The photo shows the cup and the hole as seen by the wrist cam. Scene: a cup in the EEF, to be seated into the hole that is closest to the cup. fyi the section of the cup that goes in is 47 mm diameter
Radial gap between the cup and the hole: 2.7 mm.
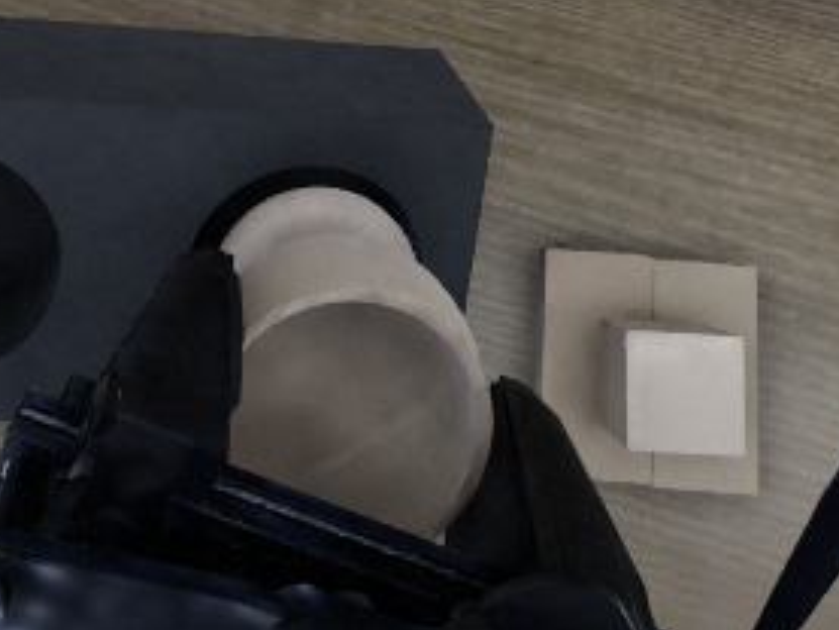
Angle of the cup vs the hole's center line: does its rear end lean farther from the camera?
No
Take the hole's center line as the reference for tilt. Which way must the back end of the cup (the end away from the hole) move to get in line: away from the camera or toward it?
Away from the camera
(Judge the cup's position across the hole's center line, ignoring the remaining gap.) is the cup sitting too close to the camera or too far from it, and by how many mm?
too close to the camera, 5.5 mm
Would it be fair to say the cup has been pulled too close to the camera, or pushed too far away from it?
pulled
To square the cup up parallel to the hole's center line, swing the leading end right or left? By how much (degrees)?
0°
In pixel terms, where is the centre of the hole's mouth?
(305, 279)
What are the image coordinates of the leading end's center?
(314, 287)
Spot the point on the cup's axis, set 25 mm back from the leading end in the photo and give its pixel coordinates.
(325, 341)
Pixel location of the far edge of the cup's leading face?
(336, 384)
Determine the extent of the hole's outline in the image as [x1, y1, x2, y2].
[184, 166, 423, 387]
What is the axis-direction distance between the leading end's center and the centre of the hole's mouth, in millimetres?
13.6
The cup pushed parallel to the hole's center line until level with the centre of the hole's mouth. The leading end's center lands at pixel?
(306, 255)
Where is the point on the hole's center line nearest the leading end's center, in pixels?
(313, 312)
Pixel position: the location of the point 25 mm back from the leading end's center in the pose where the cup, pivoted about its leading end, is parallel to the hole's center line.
(330, 356)
